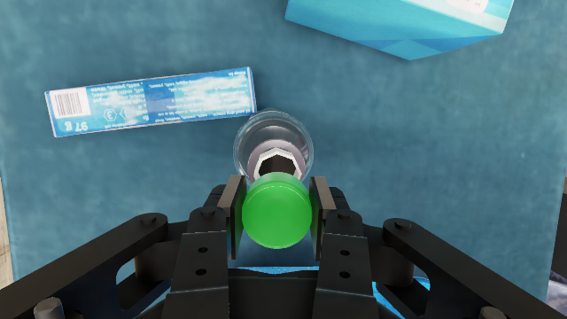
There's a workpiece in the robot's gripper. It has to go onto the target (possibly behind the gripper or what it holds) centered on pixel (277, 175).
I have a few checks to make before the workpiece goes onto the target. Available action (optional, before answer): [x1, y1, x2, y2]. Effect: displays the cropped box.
[210, 130, 340, 260]
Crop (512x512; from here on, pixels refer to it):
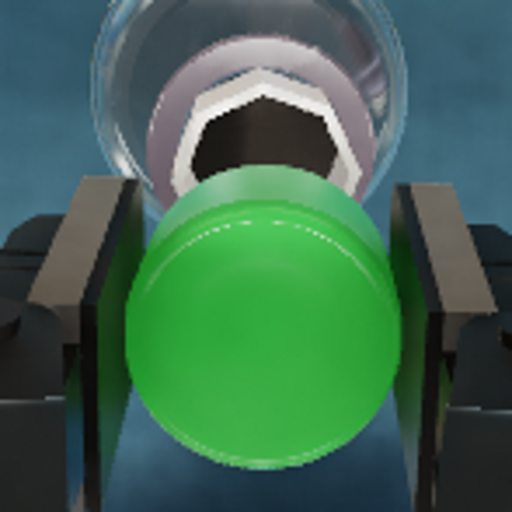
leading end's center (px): (266, 287)
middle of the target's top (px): (266, 177)
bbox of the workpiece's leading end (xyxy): [142, 165, 390, 405]
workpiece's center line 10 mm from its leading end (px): (264, 314)
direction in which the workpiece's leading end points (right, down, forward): [0.01, -0.18, 0.98]

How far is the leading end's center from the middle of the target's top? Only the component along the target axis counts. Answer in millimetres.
Hard to tell when looking along the axis: about 10 to 29 mm. A side view would settle it.
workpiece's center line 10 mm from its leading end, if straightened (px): (270, 313)
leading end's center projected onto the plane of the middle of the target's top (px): (261, 250)

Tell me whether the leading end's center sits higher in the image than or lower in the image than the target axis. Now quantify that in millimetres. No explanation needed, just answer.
10.0 mm lower

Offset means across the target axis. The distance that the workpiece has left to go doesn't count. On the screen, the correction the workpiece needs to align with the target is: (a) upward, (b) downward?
(a) upward
